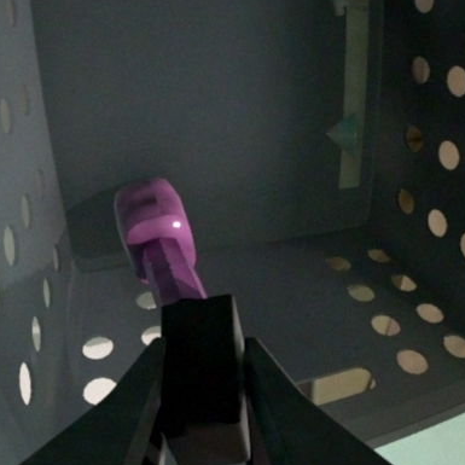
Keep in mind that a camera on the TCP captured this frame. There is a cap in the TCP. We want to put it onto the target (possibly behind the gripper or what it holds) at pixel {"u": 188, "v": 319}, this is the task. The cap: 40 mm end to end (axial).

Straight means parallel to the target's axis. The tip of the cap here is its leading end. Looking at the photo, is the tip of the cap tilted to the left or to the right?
To the right.
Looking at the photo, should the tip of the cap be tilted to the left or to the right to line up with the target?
To the left.
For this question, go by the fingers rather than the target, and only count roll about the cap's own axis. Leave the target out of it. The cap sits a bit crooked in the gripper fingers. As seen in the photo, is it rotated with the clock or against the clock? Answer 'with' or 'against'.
against
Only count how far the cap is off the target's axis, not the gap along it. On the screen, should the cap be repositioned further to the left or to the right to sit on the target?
It should be repositioned further to the left.
